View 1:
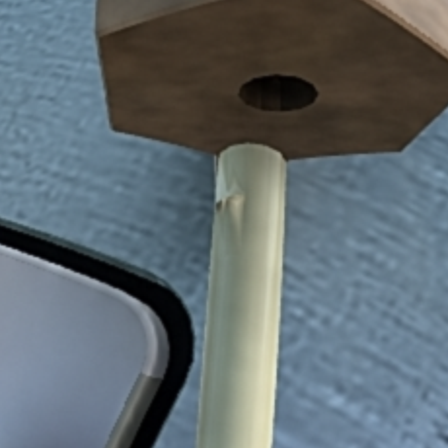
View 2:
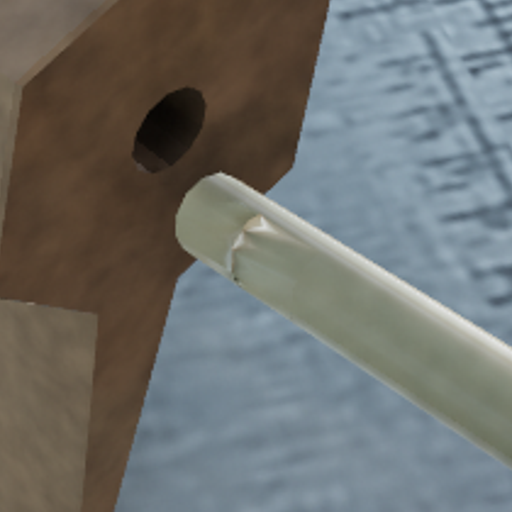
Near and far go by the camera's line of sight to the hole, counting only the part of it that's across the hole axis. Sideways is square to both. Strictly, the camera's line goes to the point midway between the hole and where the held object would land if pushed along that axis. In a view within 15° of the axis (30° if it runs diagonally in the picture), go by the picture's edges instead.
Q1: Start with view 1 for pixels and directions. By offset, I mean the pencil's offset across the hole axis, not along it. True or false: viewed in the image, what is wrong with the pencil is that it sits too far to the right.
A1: False

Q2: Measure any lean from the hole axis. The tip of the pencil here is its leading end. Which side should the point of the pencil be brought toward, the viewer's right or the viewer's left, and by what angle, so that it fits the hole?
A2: The viewer's left, 3.3°

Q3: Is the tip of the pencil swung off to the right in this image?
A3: Yes.

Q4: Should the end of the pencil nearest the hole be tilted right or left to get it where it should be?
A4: left

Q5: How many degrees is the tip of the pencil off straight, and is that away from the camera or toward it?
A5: 10.3°, away from the camera

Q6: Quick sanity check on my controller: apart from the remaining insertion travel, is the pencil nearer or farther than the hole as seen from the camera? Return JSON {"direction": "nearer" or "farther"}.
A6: {"direction": "farther"}

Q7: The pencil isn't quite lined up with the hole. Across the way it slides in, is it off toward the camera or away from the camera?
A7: away
